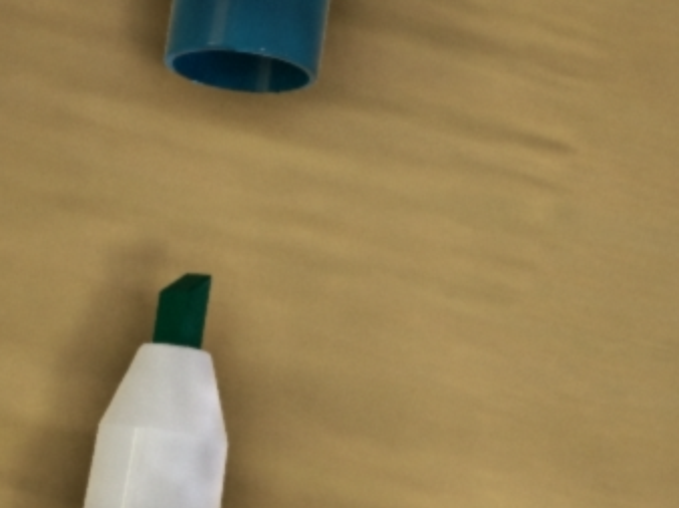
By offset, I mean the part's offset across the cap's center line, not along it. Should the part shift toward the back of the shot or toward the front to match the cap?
Toward the back

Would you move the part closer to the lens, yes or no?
No

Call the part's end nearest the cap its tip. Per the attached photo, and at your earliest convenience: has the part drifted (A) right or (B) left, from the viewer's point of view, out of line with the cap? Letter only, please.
B

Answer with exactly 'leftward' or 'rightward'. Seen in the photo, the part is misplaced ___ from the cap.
leftward

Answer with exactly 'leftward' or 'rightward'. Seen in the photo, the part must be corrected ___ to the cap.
rightward
